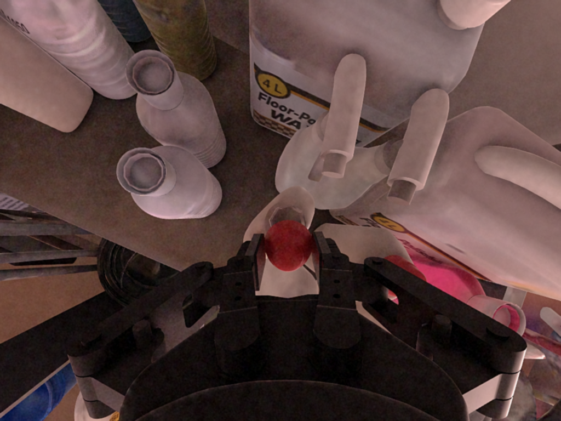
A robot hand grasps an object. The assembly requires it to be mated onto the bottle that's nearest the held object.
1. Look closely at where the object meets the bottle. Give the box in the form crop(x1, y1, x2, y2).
crop(220, 190, 340, 310)
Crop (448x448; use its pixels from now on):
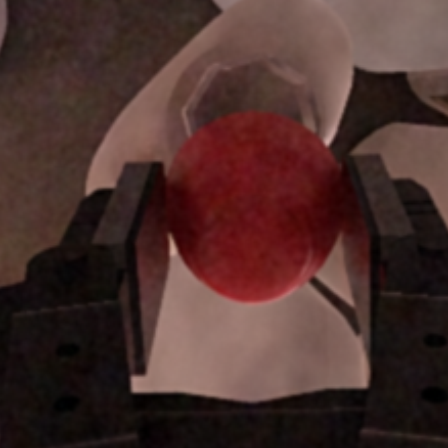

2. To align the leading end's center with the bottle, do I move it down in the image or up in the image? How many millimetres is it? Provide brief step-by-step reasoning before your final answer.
Leading end at (254, 200), bottle at (255, 120)
Gap along the axis ≈ 10.2 mm
Pushed straight on, it lands at (246, 194)
Its miss has a component of 73.5 px down in the image
Scale that way ≈ 4.9 px/mm
Offset = 73.5 / 4.9 = 15.0 mm
Answer: 15.0 mm up

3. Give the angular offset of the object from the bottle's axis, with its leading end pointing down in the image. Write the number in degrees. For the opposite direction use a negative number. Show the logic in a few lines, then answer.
Leading end at (254, 200)
20 mm back along its center line: (253, 230)
If it were straight, that would be at (272, 214)
The difference has a component of 16.7 px down in the image
At about 5.93 px/mm, that's 16.7 / 5.93 = 2.8 mm
Its rear end leans asin(2.8 / 20) = 8° that way, so its leading end points up in the image
Answer: -8

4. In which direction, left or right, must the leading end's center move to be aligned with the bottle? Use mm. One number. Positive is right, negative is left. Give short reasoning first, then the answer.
Leading end at (254, 200), bottle at (255, 120)
Gap along the axis ≈ 10.2 mm
Pushed straight on, it lands at (246, 194)
Its miss has a component of 8.5 px left
Scale that way ≈ 4.84 px/mm
Offset = 8.5 / 4.84 = 1.8 mm
Answer: 1.8

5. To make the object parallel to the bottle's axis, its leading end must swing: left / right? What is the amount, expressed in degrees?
10° left

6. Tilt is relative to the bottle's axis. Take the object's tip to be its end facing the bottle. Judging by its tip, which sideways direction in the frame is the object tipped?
Right
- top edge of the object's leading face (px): (254, 110)
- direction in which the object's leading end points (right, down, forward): [0.04, -0.12, 0.99]
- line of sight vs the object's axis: 15°
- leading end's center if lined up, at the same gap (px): (263, 122)
